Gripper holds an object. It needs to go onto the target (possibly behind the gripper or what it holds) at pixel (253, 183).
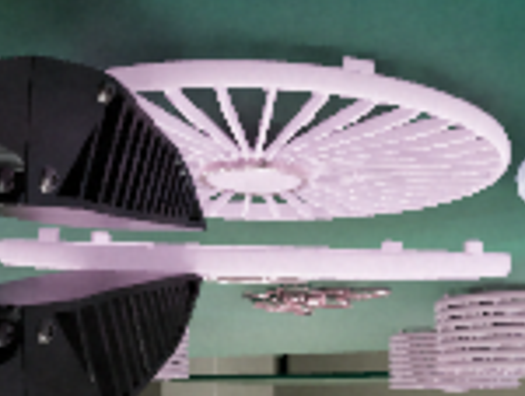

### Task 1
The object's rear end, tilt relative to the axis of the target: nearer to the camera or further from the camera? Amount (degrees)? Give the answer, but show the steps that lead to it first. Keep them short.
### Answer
If it were straight, the object would be seen about 80° from end-on
It's seen about 90° from end-on
Its rear end leans 90 - 80 = 10° further from the camera, so its leading end points nearer to the camera
Final answer: Further, 10 degrees
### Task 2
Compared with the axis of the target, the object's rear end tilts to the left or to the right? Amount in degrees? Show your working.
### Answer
Leading end at (254, 236)
10 mm back along its center line: (253, 272)
If it were straight, that would be at (253, 272)
The difference has a component of 0.1 px to the left
At about 3.59 px/mm, that's 0.1 / 3.59 = 0.0 mm
Its rear end leans asin(0.0 / 10) = 0° that way
Final answer: 0 degrees
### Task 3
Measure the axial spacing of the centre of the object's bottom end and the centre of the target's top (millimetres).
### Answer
14.3 mm
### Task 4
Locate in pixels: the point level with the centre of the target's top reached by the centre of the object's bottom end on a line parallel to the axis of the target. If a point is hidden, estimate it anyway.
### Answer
(255, 185)
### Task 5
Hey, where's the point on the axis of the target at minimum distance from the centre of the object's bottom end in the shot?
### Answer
(251, 234)
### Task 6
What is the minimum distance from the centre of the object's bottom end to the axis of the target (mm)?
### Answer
2.6 mm
